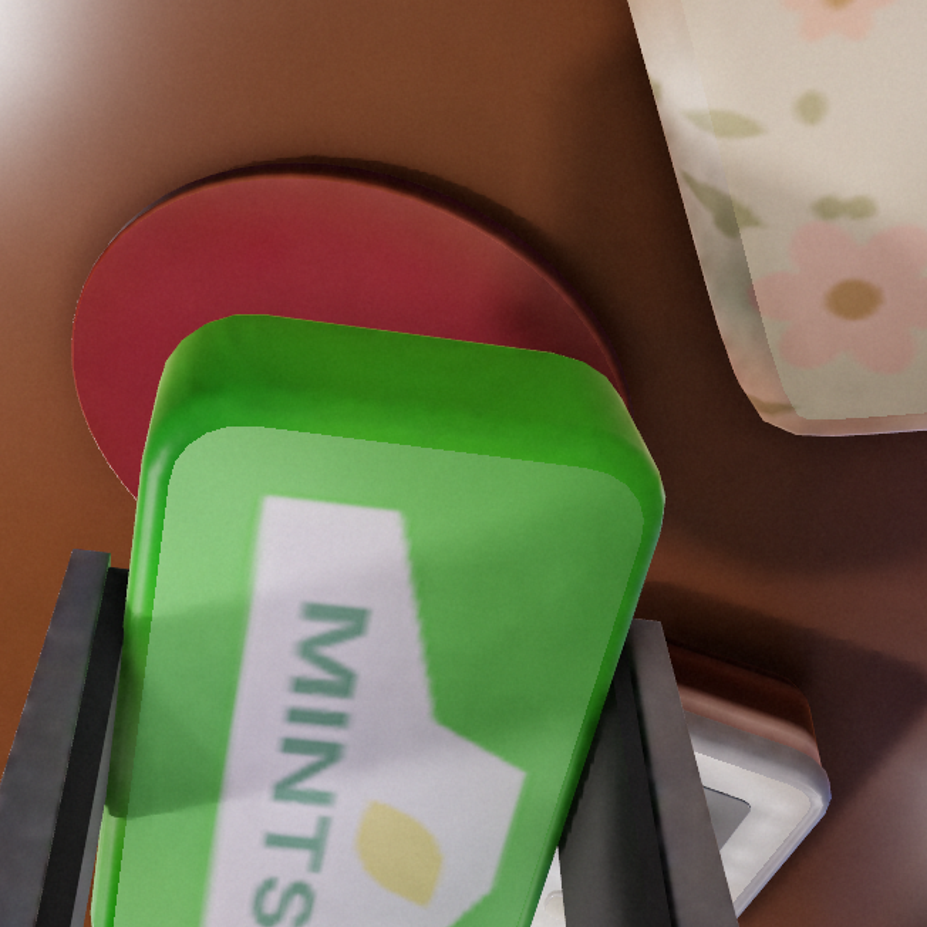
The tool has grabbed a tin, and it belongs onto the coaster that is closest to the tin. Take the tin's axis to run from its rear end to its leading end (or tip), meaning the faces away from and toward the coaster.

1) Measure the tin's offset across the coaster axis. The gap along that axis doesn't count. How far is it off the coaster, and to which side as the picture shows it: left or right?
10.5 mm to the right

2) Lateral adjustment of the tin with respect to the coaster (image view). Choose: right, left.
Left

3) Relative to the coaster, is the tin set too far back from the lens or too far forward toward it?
Too far forward toward the lens, 9.2 mm.

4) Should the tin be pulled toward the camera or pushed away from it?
pushed

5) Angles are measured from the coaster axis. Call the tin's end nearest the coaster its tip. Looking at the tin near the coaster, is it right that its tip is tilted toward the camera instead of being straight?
No

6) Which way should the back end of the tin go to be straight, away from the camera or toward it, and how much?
Away from the camera, 14 degrees.

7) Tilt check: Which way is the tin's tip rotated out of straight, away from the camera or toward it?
The tip is rotated 14° away from the camera.

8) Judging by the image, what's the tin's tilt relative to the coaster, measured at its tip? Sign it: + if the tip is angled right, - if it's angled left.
-13°

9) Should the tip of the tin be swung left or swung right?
It should be swung right.
